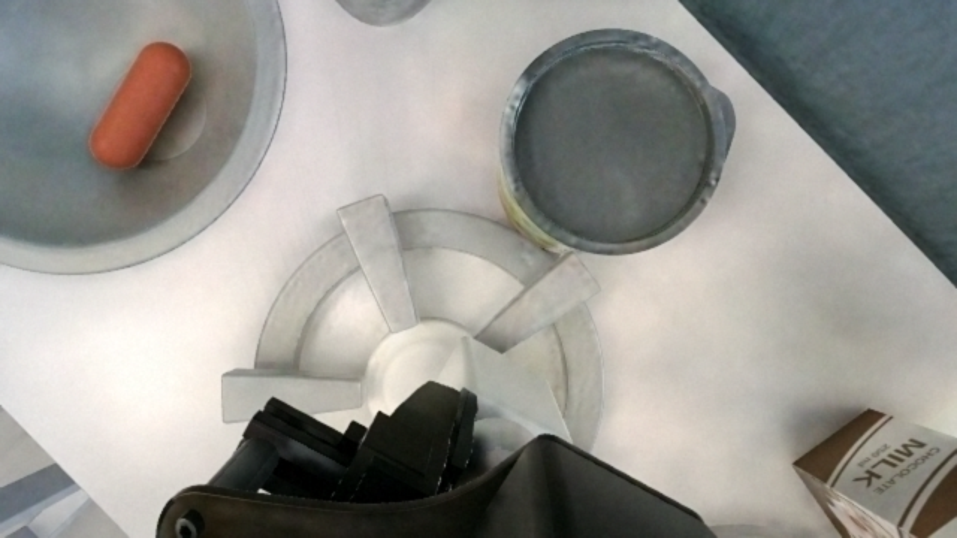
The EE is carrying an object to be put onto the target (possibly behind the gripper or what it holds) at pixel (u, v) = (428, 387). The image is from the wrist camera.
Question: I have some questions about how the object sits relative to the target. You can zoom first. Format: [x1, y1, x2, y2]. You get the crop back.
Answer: [320, 238, 620, 538]
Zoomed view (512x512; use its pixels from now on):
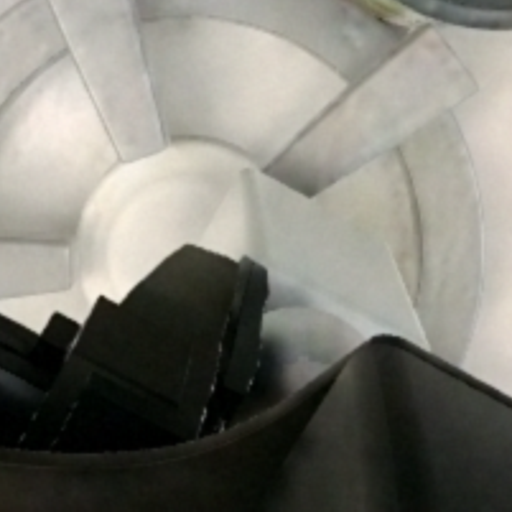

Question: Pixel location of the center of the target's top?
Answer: (185, 255)

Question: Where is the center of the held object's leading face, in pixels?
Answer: (276, 277)

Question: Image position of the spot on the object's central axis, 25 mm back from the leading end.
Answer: (284, 320)

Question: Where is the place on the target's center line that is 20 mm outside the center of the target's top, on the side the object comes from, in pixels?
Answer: (177, 276)

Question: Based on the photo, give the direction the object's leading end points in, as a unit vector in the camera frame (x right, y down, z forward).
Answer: [-0.05, -0.06, 1.00]

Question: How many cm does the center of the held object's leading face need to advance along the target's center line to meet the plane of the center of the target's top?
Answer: Can't tell exactly when looking along the axis: roughly 0.00 to 2.20 cm. A side view would help.

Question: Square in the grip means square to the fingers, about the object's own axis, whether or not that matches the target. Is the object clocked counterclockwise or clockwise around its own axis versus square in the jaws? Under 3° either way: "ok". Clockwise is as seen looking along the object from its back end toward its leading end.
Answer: ok

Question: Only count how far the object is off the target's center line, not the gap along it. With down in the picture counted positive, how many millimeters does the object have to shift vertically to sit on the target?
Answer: -1.1 mm

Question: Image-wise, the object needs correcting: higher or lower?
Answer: Higher

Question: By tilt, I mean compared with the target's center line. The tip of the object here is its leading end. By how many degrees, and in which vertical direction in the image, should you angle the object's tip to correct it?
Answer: 4.2° down

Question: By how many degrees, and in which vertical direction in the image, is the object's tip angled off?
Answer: 4.2° up
